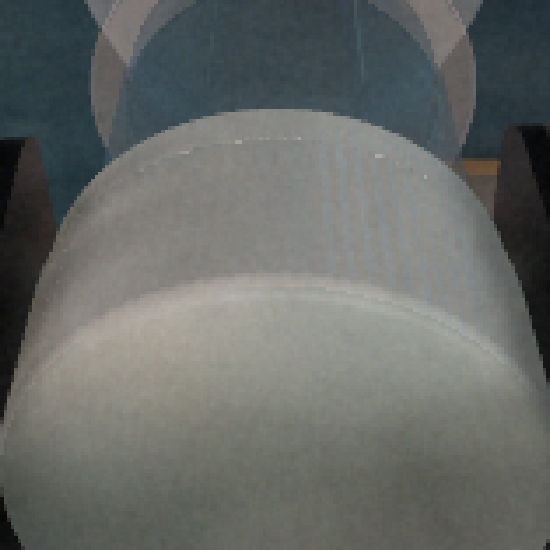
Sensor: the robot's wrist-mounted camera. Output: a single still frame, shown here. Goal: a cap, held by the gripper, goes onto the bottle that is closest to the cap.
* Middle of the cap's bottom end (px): (275, 299)
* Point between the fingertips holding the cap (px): (274, 298)
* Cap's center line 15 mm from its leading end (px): (278, 482)
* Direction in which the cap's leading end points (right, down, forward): [0.05, -0.50, 0.87]
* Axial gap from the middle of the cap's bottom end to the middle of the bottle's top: 3.7 mm
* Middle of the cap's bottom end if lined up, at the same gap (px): (281, 265)
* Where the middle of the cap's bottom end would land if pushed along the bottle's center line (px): (275, 263)
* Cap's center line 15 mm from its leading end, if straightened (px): (274, 483)
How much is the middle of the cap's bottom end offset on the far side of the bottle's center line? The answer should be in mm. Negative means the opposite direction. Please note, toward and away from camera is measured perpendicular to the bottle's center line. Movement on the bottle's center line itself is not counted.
+2.9
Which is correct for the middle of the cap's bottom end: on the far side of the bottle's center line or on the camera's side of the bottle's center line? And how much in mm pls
Far side, 2.9 mm
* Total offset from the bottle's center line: 2.9 mm
